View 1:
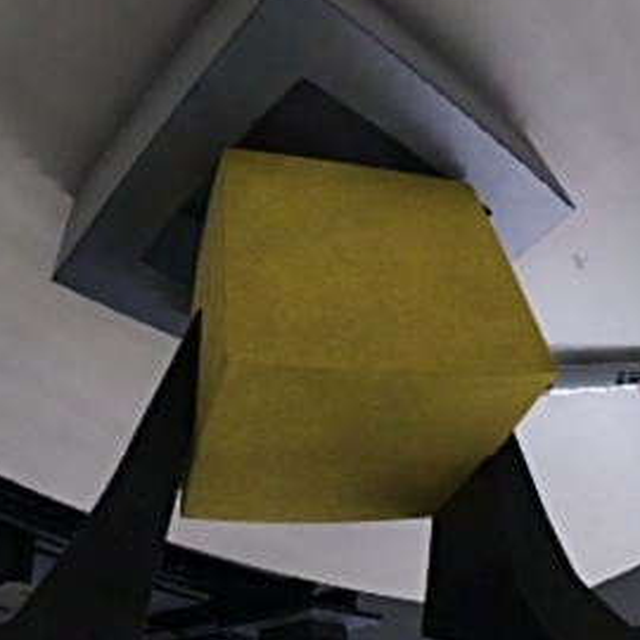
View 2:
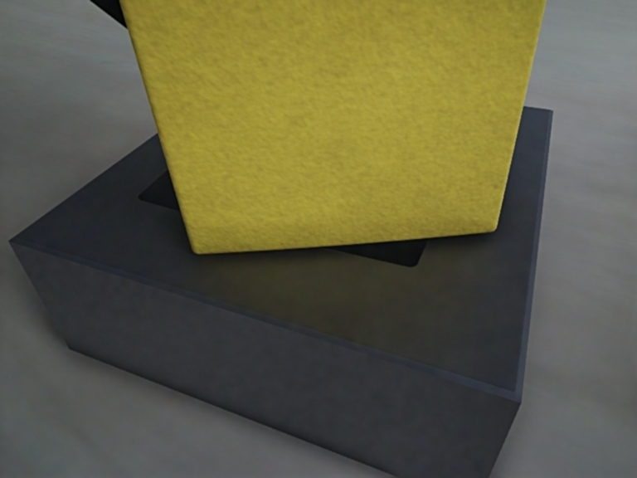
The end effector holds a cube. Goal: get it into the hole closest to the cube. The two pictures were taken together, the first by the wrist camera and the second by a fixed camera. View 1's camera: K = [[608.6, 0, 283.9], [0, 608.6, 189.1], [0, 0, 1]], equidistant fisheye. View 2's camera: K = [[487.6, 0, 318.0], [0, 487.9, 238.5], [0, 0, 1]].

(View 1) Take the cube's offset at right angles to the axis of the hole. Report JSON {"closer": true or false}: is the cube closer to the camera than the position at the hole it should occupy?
{"closer": false}

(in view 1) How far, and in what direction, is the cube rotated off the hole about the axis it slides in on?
26 degrees counterclockwise
